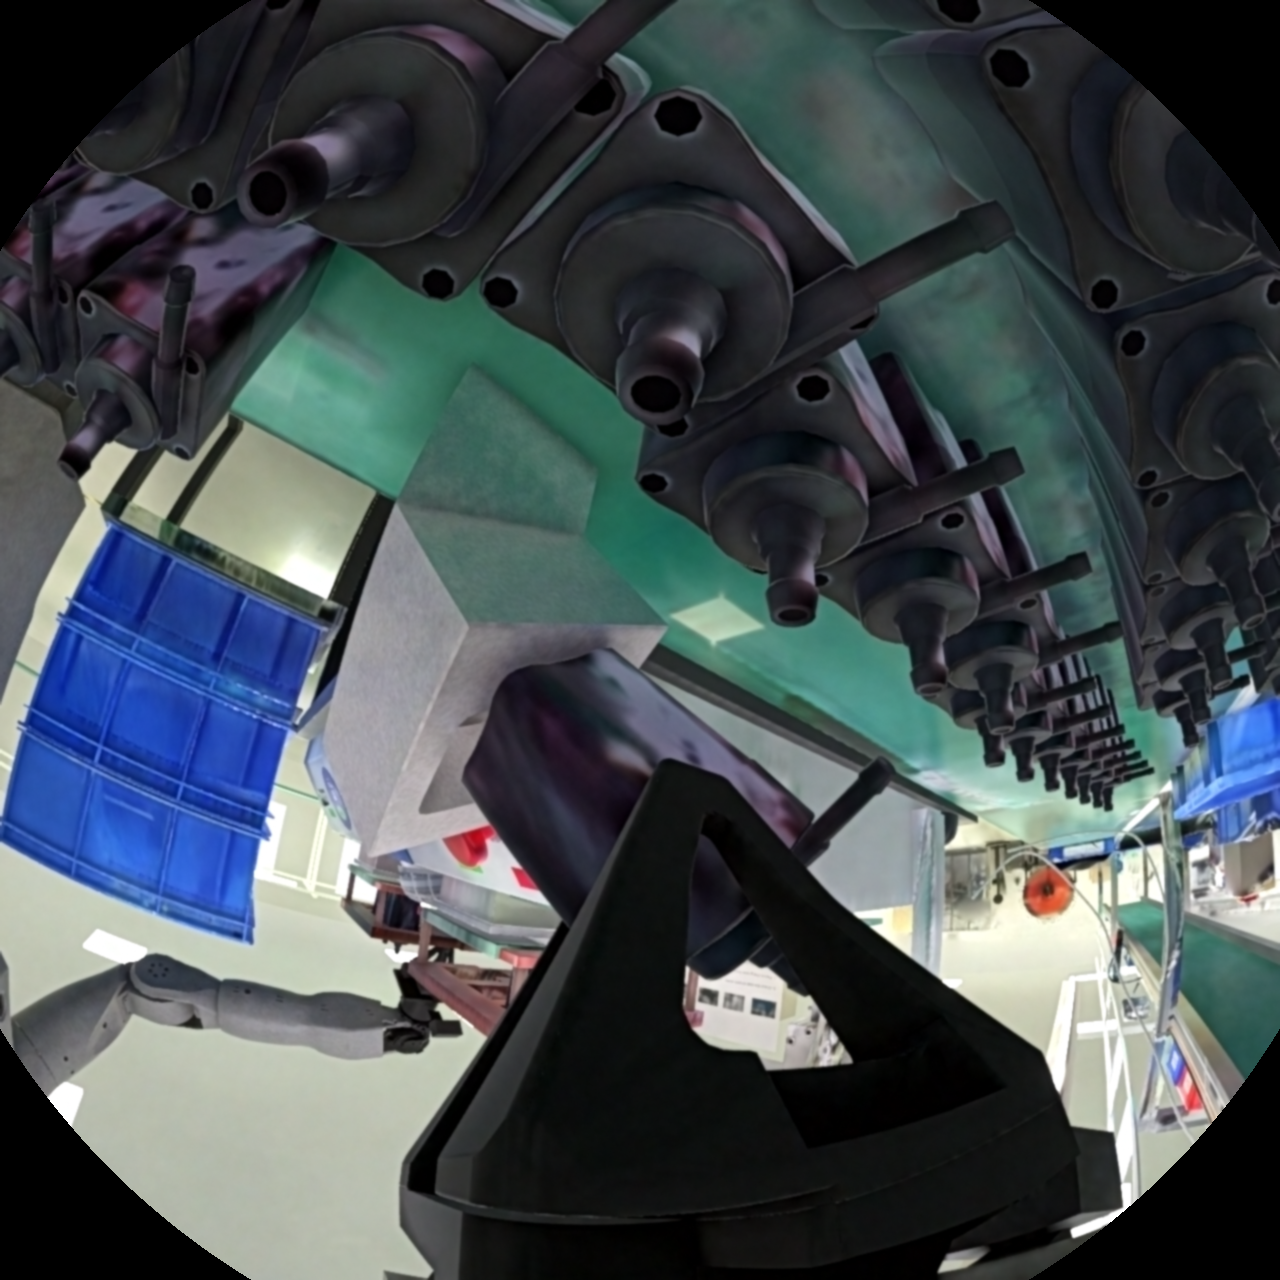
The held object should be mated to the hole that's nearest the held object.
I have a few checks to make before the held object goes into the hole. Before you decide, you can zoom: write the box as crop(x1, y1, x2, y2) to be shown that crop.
crop(290, 430, 1000, 1140)
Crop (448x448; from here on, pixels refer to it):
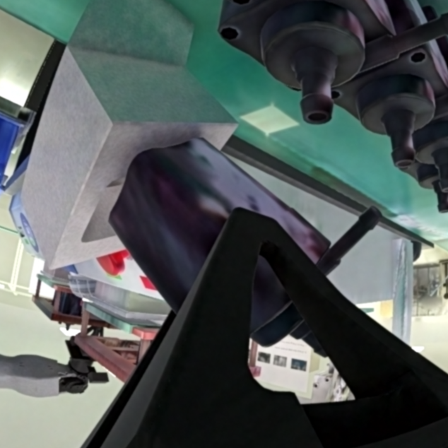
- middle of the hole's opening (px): (134, 207)
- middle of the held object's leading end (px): (155, 179)
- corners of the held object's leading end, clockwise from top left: (133, 150), (206, 134), (170, 198), (103, 225)
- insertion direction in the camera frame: [-0.60, -0.67, 0.44]
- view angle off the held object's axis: 66°
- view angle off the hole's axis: 65°
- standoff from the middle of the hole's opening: 4.0 mm
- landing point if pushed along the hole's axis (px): (150, 171)
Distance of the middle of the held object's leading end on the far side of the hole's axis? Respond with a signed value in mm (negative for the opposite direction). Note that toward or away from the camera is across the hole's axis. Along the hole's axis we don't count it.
-19.3
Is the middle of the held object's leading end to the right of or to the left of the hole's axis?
right
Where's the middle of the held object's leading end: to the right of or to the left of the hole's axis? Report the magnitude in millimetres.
right, 13.4 mm
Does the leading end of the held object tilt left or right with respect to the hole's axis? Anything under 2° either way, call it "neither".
left
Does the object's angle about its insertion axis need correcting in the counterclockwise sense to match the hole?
No.
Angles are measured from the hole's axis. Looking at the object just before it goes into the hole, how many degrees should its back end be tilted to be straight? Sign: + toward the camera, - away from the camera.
+2°
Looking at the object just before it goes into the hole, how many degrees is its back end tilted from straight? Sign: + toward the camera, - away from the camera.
-2°
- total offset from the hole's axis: 23.5 mm
